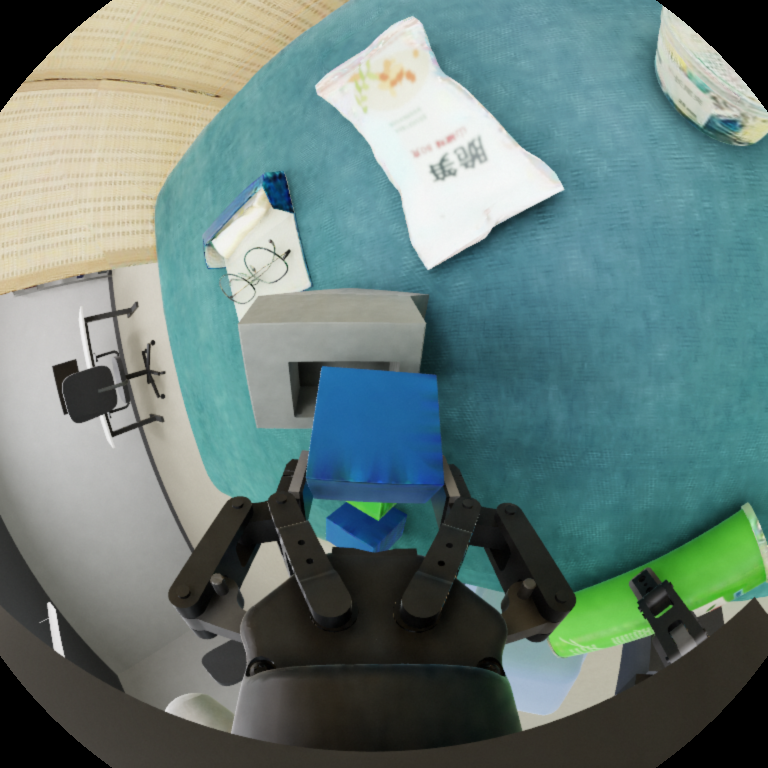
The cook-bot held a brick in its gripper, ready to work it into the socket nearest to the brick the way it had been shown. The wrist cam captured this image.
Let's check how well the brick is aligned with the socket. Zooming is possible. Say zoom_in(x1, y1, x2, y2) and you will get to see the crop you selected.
zoom_in(230, 260, 530, 560)
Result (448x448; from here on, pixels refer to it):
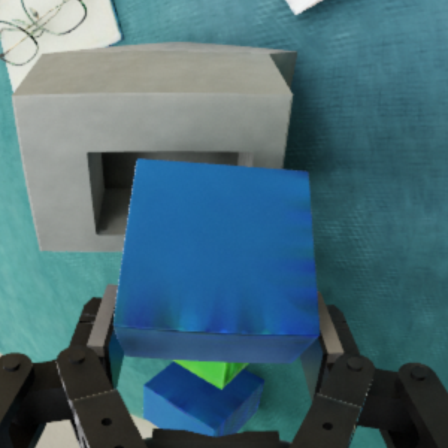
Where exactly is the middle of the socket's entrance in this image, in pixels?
x=170, y=195
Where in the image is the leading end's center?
x=219, y=192
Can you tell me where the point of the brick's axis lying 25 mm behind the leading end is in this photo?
x=217, y=249
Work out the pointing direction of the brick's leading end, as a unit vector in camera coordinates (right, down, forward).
[0.01, -0.83, 0.56]
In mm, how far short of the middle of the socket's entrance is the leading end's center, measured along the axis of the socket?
14 mm
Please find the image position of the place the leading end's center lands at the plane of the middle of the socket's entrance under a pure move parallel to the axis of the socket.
x=216, y=174
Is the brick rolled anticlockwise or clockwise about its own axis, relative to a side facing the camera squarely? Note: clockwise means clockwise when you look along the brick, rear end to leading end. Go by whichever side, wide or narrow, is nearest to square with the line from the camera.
Clockwise
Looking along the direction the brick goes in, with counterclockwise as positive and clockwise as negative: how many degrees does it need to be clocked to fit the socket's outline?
2°
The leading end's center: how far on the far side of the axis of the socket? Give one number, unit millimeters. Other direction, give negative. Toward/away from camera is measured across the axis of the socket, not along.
-9
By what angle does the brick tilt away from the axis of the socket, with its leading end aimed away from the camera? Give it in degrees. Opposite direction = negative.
-22
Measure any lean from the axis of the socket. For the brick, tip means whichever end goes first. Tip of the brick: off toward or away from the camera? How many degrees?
Toward, 22°
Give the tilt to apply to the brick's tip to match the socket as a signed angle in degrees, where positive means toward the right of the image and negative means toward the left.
-7°
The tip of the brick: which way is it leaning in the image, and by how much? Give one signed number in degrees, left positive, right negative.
-7°
